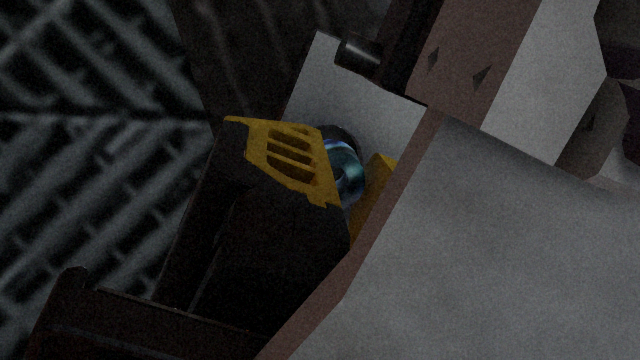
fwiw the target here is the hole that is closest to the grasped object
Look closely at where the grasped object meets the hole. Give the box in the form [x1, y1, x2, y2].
[270, 80, 420, 230]
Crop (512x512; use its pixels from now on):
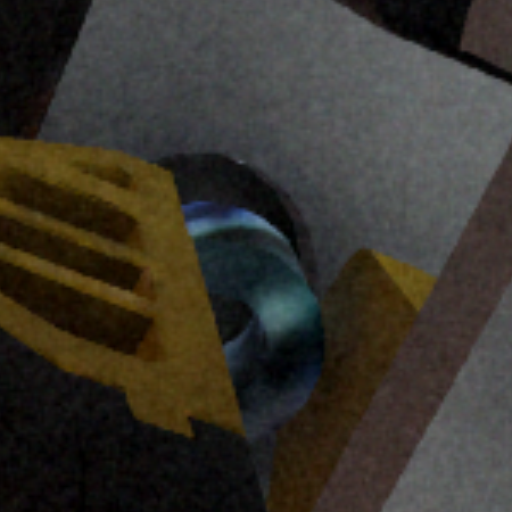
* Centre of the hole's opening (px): (196, 274)
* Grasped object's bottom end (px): (203, 299)
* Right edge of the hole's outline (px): (317, 272)
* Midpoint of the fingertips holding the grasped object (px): (230, 262)
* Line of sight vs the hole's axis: 11 degrees
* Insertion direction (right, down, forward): [-0.14, -0.13, 0.98]
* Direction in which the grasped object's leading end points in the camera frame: [-0.06, -0.31, 0.95]
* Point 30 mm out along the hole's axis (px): (252, 313)
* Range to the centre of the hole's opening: 20.3 cm
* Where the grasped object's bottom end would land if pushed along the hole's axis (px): (174, 277)
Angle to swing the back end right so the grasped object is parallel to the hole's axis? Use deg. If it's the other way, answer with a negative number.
5
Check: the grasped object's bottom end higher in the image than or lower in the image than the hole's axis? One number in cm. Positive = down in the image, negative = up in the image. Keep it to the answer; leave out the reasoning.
0.03
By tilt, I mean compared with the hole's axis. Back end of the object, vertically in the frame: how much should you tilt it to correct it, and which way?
10°, up
